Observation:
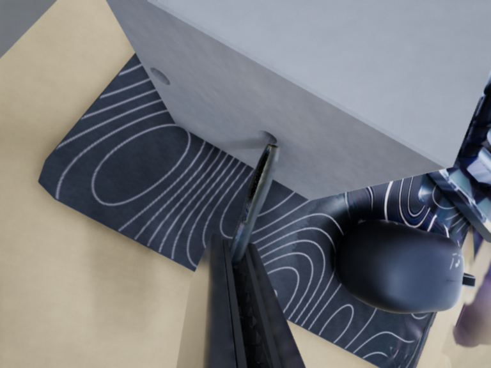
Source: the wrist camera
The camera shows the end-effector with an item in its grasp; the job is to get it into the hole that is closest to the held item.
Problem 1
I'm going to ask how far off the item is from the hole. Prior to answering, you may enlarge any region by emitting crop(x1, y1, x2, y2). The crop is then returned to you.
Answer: crop(190, 110, 300, 220)
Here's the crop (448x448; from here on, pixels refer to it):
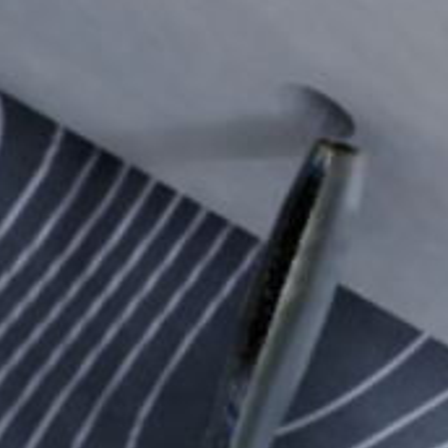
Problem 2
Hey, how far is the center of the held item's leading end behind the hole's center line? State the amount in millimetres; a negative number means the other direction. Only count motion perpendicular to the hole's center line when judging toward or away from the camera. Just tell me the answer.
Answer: -0.8
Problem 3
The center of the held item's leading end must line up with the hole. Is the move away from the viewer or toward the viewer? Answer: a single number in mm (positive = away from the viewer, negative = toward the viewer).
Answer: 0.8
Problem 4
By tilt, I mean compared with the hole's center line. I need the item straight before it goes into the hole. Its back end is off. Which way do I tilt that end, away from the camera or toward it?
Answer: Toward the camera.
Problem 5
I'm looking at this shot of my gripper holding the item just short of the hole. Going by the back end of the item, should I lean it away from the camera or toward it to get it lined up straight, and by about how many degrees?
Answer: Toward the camera, 14°
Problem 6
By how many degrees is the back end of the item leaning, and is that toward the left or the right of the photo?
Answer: 10°, toward the right.
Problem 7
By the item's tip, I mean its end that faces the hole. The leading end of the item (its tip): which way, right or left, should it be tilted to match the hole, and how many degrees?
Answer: Right, 10°
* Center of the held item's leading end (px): [342, 147]
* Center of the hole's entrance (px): [315, 111]
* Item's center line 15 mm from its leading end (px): [282, 311]
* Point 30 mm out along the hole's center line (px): [139, 412]
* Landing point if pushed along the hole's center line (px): [353, 128]
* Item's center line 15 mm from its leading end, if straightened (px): [257, 296]
